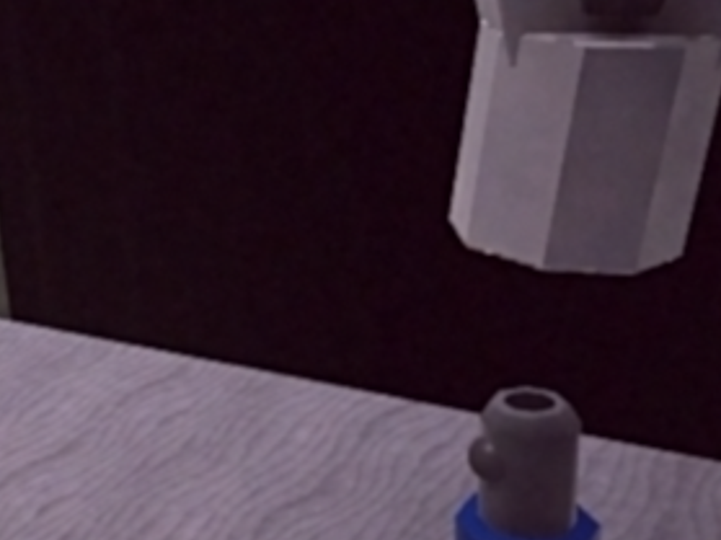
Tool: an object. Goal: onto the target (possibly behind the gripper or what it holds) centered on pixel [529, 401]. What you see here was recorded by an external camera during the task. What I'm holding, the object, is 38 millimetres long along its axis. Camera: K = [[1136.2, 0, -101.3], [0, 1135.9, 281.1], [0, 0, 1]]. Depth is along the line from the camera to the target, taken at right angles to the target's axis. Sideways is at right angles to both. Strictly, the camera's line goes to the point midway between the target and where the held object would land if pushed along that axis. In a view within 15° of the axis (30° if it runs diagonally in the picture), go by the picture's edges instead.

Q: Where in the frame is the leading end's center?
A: (559, 239)

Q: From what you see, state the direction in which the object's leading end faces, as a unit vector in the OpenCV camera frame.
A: [0.03, 0.93, 0.37]

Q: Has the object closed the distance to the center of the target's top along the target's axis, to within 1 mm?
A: no

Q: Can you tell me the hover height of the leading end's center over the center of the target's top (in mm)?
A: 19

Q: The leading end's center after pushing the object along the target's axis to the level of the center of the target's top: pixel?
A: (552, 438)

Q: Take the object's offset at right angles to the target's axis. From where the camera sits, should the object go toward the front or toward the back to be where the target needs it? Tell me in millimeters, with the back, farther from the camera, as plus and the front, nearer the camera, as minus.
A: +7 mm

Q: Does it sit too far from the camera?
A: No.

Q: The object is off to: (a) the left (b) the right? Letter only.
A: b

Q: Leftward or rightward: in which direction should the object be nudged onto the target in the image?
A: Leftward
